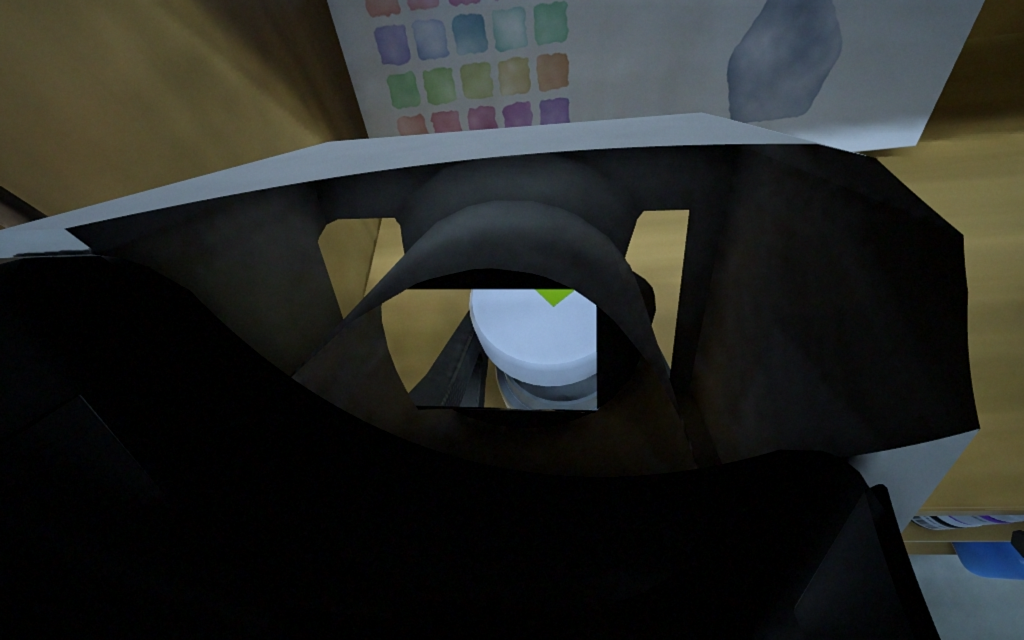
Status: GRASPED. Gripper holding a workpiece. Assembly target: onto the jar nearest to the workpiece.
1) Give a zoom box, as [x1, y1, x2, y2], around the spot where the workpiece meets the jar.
[440, 220, 690, 470]
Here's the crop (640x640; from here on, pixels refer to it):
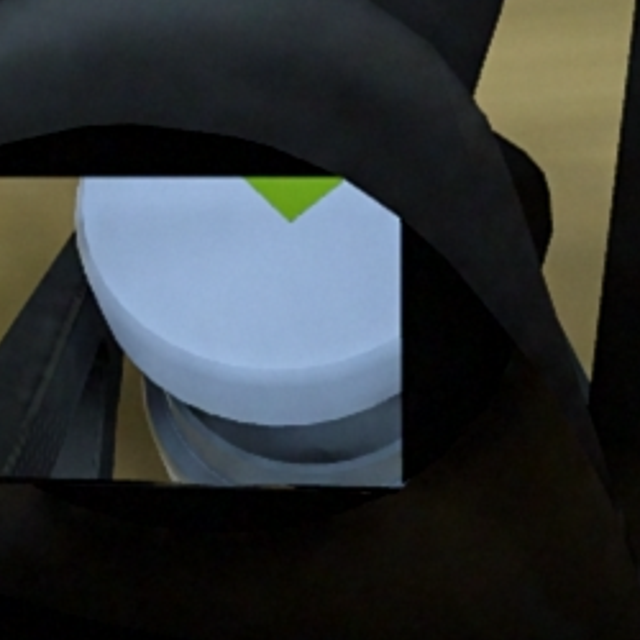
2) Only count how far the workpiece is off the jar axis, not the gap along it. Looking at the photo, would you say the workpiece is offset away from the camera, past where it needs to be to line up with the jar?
Yes
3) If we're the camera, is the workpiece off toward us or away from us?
away from us
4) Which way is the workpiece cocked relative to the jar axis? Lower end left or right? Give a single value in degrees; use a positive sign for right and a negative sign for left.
0
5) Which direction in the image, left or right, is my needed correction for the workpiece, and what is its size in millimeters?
Right, 3 mm
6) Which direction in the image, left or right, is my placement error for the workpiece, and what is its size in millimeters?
Left, 3 mm
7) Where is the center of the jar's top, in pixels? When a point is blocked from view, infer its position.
(307, 319)
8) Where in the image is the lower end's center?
(282, 246)
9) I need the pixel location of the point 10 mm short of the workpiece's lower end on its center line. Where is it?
(279, 203)
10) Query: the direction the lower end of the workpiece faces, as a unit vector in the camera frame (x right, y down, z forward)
[0.12, 0.48, 0.87]
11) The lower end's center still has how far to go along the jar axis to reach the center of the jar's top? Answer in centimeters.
1.1 cm
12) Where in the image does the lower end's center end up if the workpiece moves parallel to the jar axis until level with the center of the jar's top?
(285, 288)
